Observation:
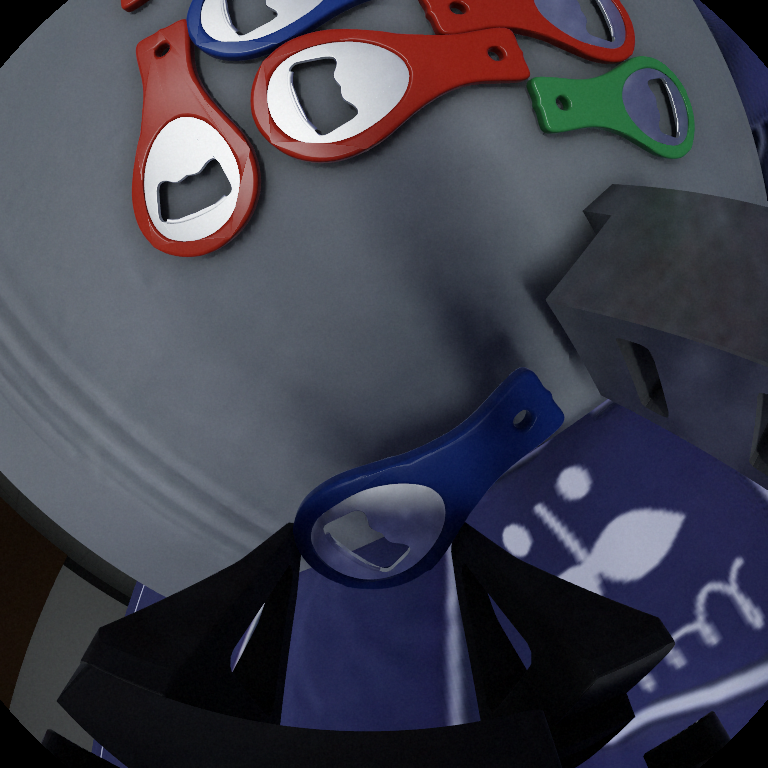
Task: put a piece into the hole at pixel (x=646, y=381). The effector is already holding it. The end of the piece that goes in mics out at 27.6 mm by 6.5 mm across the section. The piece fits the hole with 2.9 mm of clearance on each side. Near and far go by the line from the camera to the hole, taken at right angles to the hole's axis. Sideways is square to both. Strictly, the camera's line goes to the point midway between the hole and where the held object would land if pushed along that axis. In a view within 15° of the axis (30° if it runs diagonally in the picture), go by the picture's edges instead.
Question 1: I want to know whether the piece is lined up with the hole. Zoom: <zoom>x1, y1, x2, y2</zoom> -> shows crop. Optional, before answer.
<zoom>308, 220, 768, 680</zoom>
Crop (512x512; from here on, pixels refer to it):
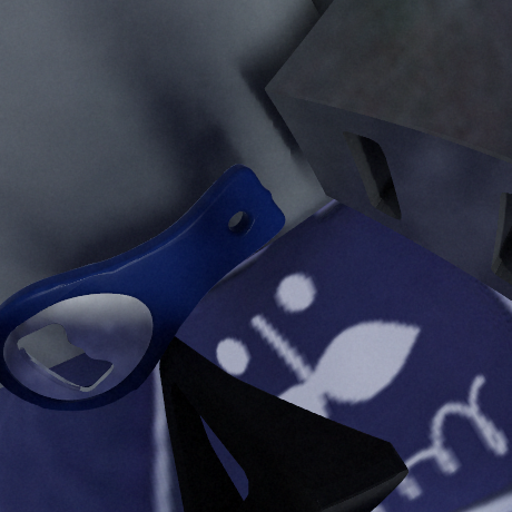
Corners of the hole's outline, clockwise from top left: (340, 129), (380, 142), (403, 223), (371, 206)
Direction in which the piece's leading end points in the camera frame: [0.72, -0.67, -0.17]
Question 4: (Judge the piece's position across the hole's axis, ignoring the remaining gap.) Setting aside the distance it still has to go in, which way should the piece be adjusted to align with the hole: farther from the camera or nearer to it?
Nearer
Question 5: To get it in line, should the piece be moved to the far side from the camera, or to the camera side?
To the camera side, 1 mm.
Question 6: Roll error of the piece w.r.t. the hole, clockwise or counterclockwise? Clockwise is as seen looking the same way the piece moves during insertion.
Counterclockwise
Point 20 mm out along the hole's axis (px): (333, 239)
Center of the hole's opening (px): (376, 179)
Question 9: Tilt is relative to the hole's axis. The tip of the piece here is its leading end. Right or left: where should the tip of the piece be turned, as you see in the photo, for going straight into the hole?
left
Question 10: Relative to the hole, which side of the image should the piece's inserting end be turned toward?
Left
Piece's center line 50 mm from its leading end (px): (124, 313)
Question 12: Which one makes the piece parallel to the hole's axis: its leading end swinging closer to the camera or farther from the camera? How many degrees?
Farther, 2.8°
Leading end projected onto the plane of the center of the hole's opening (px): (313, 130)
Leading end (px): (267, 189)
